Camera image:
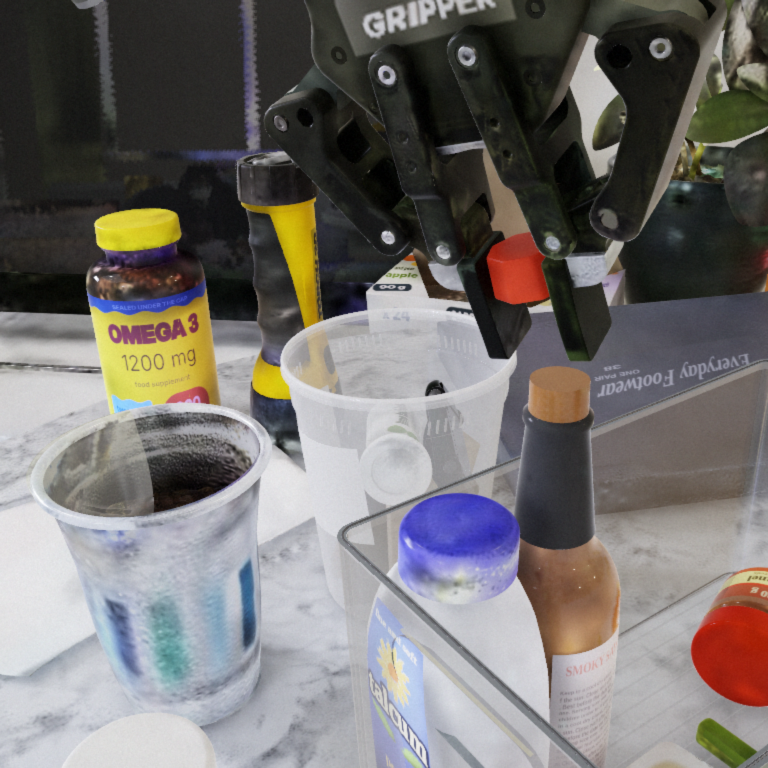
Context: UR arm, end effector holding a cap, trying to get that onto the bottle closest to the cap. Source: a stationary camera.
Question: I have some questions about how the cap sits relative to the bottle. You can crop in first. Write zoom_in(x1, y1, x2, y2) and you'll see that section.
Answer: zoom_in(390, 200, 670, 480)
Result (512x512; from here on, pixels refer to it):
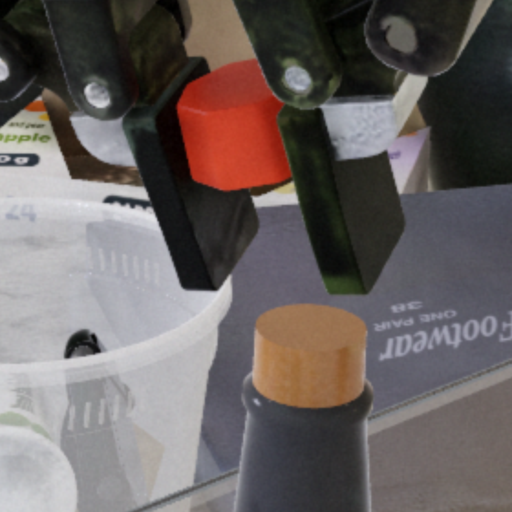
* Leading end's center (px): (262, 157)
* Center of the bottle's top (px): (310, 326)
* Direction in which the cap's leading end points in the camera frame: [0.30, 0.85, 0.43]
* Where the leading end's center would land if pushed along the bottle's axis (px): (255, 339)
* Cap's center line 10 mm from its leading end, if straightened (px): (264, 101)
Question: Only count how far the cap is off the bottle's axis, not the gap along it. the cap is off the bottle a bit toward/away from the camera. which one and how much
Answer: toward, 7 mm
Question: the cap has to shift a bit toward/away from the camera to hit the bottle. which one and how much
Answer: away, 7 mm
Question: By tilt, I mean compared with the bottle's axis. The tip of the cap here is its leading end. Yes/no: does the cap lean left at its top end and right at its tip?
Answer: yes
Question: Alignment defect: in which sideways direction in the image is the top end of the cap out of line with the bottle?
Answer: Left
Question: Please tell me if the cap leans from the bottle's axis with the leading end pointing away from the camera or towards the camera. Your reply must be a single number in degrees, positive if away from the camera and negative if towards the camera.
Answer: 4
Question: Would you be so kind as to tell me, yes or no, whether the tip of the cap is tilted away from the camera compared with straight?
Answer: Yes
